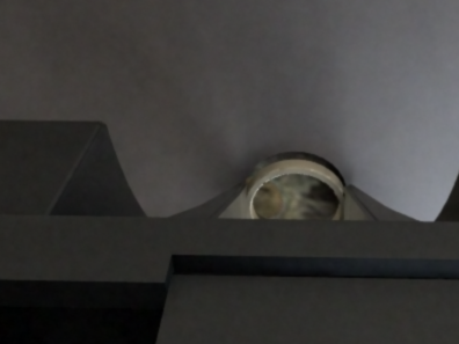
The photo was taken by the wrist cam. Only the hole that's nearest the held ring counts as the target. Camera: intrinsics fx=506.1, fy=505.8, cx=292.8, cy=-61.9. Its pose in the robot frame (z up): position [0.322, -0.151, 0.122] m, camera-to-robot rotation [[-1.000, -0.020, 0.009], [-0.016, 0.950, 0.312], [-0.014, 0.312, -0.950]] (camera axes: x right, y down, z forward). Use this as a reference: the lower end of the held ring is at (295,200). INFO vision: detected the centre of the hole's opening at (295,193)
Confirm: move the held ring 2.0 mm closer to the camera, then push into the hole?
Yes. It's already straight, so go ahead.
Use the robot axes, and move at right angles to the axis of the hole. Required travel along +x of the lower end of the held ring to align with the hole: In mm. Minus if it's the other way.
+0.1
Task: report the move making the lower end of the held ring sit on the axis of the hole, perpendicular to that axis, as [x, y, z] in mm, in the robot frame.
[0.1, -2.0, 0.0]
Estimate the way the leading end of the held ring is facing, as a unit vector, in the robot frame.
[0.00, 0.01, -1.00]
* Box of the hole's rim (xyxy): [244, 151, 346, 232]
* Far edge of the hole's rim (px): (294,233)
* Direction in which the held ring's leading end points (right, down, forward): [0.02, -0.31, 0.95]
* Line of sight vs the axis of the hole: 45°
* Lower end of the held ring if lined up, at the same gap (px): (295,195)
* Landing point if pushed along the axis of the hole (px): (295,198)
